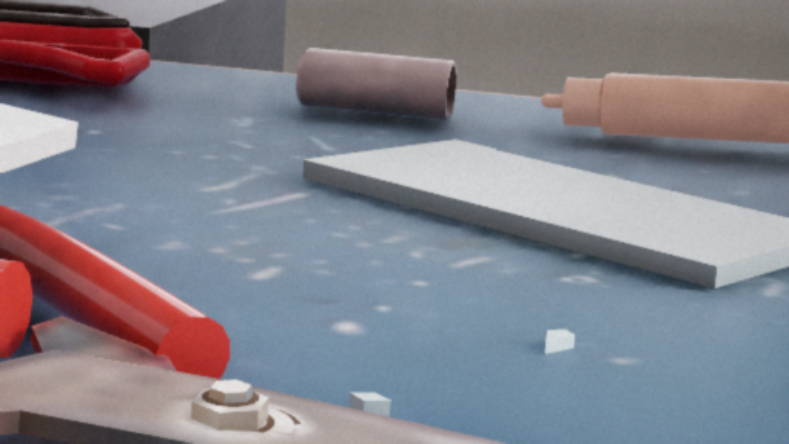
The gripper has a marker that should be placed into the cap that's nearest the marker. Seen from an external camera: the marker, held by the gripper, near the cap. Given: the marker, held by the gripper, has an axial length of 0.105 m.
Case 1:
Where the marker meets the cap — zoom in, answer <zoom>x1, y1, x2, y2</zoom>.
<zoom>350, 0, 740, 390</zoom>
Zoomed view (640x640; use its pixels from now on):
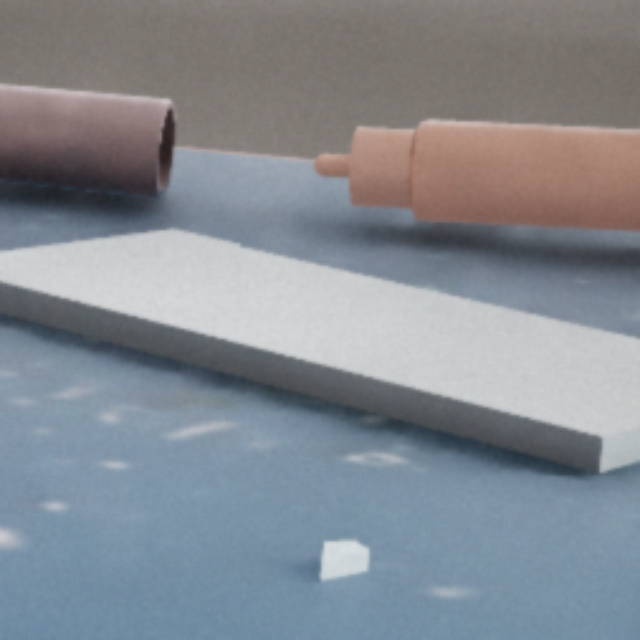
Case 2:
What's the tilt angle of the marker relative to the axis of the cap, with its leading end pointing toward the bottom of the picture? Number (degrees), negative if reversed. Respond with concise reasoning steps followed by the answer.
Leading end at (314, 164)
30 mm back along its center line: (578, 177)
If it were straight, that would be at (577, 190)
The difference has a component of 12.7 px toward the top of the picture
At about 8.91 px/mm, that's 12.7 / 8.91 = 1.4 mm
Its back end leans asin(1.4 / 30) = 3° that way, so its leading end points toward the bottom of the picture
So: 3
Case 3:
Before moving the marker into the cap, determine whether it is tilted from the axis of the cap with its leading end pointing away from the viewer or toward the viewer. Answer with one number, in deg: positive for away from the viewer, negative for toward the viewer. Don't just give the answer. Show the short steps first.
If it were straight, the marker would be seen about 84° from end-on
It's seen about 80° from end-on
Its back end leans 84 - 80 = 4° toward the viewer, so its leading end points away from the viewer
So: 4
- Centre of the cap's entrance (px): (166, 149)
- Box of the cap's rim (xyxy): [158, 107, 174, 190]
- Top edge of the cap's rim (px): (170, 107)
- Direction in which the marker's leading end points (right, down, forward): [-0.97, -0.07, 0.25]
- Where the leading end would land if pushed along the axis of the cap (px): (166, 150)
